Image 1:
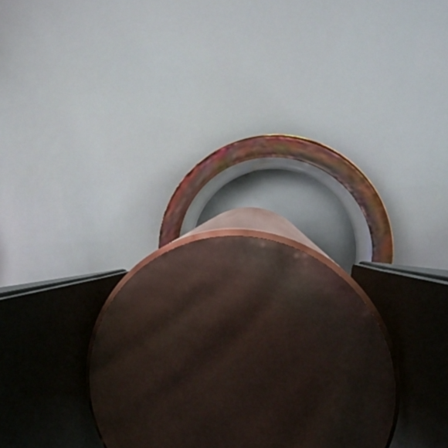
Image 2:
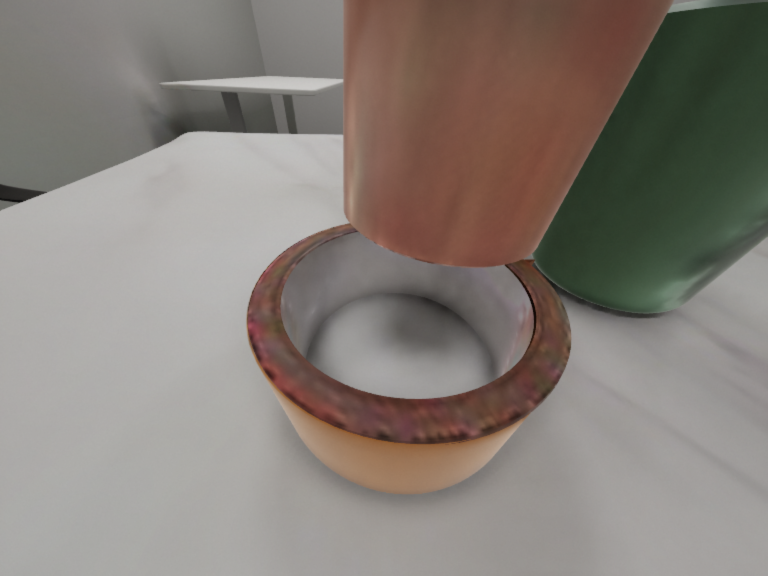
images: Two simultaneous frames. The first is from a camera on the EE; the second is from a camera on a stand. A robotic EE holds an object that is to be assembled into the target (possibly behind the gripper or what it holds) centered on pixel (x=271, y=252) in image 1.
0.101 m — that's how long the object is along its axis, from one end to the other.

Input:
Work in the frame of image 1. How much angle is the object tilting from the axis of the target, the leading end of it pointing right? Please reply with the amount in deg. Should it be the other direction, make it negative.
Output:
-0.8
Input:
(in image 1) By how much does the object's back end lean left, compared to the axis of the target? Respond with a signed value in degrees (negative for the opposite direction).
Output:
-0.8
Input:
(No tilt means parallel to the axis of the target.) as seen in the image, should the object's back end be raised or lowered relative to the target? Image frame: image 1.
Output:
it should be raised.
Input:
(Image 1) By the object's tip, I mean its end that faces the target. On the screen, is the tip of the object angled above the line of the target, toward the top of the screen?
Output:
Yes
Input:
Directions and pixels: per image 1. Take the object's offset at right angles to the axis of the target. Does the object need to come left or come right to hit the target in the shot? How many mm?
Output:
Right, 8.0 mm
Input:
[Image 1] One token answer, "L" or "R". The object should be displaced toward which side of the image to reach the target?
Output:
R
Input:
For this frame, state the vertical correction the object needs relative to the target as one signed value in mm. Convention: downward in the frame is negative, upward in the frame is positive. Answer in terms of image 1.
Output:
+4.1 mm
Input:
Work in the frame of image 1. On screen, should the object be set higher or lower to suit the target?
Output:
higher
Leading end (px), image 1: [249, 269]
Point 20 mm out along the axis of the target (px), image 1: [272, 256]
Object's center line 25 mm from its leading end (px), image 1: [246, 282]
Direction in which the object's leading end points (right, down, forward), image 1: [0.14, -0.05, 0.99]
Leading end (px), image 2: [438, 215]
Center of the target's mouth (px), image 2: [406, 284]
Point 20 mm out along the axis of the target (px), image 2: [413, 228]
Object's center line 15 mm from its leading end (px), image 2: [456, 141]
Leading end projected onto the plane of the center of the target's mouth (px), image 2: [422, 301]
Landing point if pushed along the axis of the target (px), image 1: [251, 263]
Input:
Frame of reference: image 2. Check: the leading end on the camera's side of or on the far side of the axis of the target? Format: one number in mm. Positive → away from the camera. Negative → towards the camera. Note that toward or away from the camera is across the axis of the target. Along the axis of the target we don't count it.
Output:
-7.0
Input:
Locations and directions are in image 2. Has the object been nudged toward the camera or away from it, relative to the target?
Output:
Toward it
